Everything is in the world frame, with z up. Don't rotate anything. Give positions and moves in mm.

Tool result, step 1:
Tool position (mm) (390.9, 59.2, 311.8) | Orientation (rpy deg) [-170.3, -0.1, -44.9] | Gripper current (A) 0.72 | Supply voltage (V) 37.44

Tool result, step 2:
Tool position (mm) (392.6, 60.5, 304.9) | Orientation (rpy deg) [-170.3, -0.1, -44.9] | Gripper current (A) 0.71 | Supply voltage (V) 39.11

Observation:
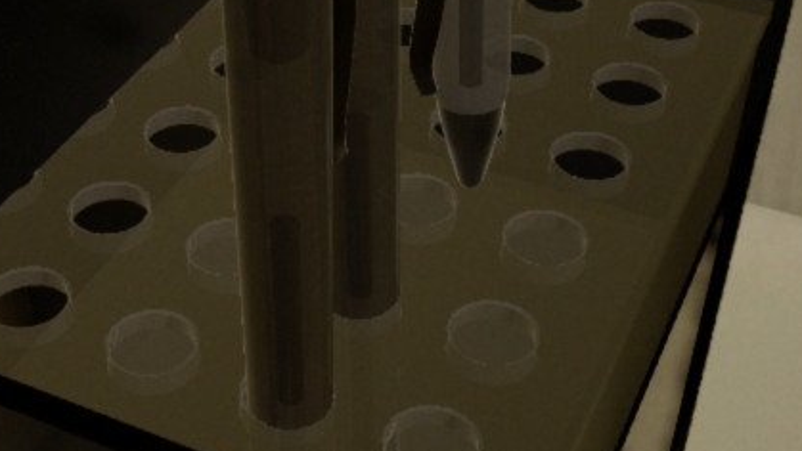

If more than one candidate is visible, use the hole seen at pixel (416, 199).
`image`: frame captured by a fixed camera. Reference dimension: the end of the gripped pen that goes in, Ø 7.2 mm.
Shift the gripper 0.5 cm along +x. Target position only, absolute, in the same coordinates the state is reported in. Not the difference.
(397.6, 60.5, 304.9)
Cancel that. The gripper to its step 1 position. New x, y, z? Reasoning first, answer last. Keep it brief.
Now at (392.6, 60.5, 304.9)
Move by (-1.7, -1.3, 6.9)
x: 392.6 - 1.7 = 390.9
y: 60.5 - 1.3 = 59.2
z: 304.9 + 6.9 = 311.8
Answer: (390.9, 59.2, 311.8)
